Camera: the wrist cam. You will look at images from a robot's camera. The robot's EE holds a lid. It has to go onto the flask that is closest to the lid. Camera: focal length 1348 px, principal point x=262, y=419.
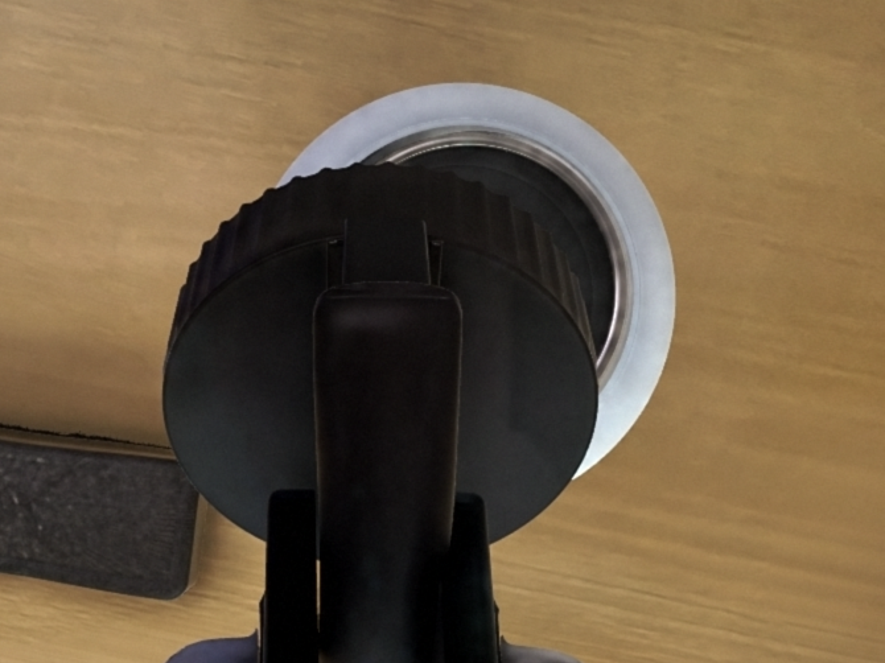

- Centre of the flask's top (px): x=467, y=289
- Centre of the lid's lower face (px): x=377, y=340
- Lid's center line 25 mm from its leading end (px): x=377, y=437
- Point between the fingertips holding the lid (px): x=376, y=540
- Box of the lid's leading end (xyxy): [175, 159, 584, 489]
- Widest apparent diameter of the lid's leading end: 410 px
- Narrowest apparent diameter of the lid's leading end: 329 px
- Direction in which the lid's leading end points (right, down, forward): [0.07, -0.64, 0.76]
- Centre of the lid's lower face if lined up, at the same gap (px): x=476, y=283
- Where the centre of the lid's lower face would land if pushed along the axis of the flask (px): x=378, y=341
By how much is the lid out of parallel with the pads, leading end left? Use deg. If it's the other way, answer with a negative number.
-1
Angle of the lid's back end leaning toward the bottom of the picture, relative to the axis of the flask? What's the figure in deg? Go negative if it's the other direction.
+37
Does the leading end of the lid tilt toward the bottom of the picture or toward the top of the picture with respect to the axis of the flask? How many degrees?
37° up
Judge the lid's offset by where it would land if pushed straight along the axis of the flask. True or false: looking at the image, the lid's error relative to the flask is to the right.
False
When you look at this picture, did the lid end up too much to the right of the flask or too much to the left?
left
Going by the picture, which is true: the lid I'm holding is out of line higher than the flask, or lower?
lower
